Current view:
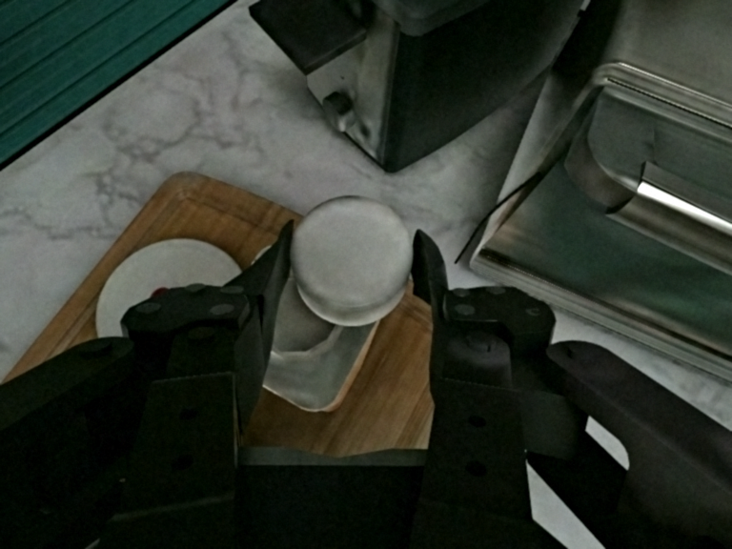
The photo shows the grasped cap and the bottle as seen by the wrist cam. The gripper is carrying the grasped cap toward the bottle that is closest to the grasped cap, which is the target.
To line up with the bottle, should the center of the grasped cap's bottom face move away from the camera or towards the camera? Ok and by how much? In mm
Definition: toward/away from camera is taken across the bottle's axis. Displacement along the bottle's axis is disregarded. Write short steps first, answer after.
Leading end at (352, 271), bottle at (294, 307)
Gap along the axis ≈ 3.9 mm
Pushed straight on, it lands at (352, 274)
Its miss has a component of 23.5 px away from the camera
Scale that way ≈ 2.54 px/mm
Offset = 23.5 / 2.54 = 9.3 mm
Answer: 9.3 mm towards
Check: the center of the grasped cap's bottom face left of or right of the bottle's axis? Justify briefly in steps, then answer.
Leading end at (352, 271), bottle at (294, 307)
Gap along the axis ≈ 3.9 mm
Pushed straight on, it lands at (352, 274)
Its miss has a component of 61.6 px right
Scale that way ≈ 2.66 px/mm
Offset = 61.6 / 2.66 = 23.2 mm
Answer: right
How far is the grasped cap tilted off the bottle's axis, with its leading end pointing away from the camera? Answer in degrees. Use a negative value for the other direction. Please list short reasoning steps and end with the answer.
If it were straight, the grasped cap would be seen about 18° from end-on
It's seen about 19° from end-on
Its top leans 19 - 18 = 1° away from the camera, so its leading end points towards the camera
Answer: -1
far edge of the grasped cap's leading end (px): (343, 220)
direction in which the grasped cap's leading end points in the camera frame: [-0.03, 0.31, 0.95]
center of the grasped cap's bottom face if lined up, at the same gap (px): (293, 304)
